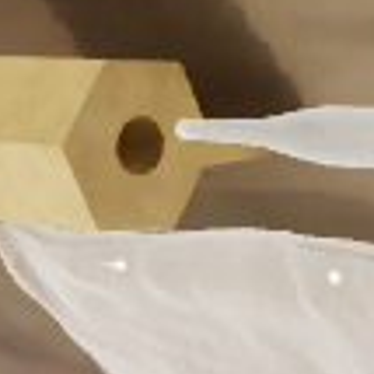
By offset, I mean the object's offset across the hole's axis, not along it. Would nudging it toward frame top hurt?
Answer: Yes
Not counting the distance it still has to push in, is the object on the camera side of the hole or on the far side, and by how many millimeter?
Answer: On the far side, 1.7 mm.
